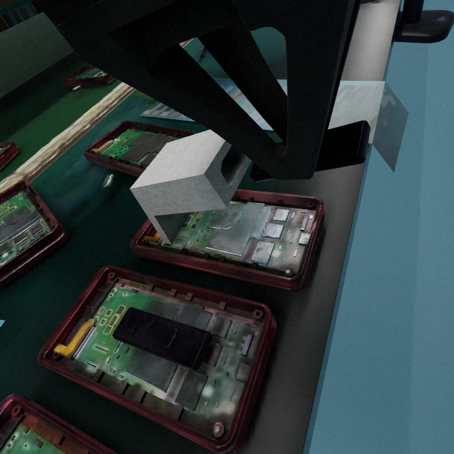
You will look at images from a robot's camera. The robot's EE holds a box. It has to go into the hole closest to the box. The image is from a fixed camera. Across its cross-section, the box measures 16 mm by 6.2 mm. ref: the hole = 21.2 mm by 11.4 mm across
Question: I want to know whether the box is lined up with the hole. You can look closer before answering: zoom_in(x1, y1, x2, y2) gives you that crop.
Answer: zoom_in(150, 50, 360, 260)
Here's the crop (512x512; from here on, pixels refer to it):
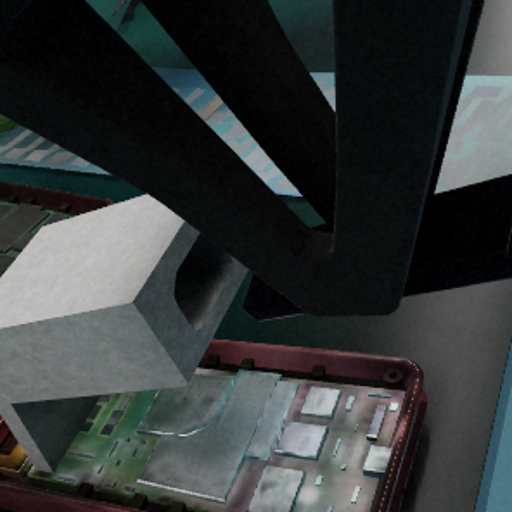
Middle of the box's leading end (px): [257, 280]
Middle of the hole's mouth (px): [203, 275]
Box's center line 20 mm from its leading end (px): [358, 258]
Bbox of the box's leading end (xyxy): [236, 236, 277, 326]
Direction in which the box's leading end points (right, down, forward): [-0.73, 0.04, 0.68]
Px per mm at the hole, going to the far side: 3.0
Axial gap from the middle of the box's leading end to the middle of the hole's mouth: 11.9 mm
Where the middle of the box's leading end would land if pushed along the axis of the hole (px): [203, 291]
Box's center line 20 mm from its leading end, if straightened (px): [363, 260]
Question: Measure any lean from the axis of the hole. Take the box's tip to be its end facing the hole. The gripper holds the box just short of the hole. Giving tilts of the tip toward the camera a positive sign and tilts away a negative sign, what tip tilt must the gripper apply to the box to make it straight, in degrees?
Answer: +5.3°
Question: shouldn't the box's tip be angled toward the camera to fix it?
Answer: yes
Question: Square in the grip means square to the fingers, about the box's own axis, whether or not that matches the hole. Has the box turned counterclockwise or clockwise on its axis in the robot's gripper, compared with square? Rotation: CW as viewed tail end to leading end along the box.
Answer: Counterclockwise
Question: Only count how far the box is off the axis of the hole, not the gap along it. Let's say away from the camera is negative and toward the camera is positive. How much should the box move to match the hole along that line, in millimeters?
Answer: -1.0 mm
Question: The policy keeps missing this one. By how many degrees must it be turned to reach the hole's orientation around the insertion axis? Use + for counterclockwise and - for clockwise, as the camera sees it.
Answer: -12.3°
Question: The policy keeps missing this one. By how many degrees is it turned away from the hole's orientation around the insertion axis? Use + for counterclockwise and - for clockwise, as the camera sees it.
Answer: 12.3°
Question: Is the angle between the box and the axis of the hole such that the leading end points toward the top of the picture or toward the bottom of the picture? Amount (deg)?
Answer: Down, 1.2 deg
